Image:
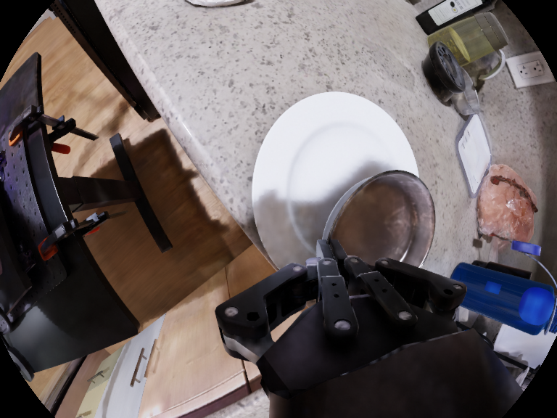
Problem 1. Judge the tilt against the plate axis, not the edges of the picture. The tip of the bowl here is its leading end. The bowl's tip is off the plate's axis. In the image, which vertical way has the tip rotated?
Up

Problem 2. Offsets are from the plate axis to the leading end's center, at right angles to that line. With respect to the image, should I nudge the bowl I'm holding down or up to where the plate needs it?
up

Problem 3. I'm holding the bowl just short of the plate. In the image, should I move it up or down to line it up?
up

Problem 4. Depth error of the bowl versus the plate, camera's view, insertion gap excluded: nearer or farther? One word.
farther

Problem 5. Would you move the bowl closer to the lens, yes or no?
Yes

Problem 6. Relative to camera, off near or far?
Far

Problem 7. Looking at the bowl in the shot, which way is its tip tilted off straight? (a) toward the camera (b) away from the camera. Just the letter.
b

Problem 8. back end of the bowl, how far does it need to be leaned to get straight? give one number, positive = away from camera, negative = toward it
+3°

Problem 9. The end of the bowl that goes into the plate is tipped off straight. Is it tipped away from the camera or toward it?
away
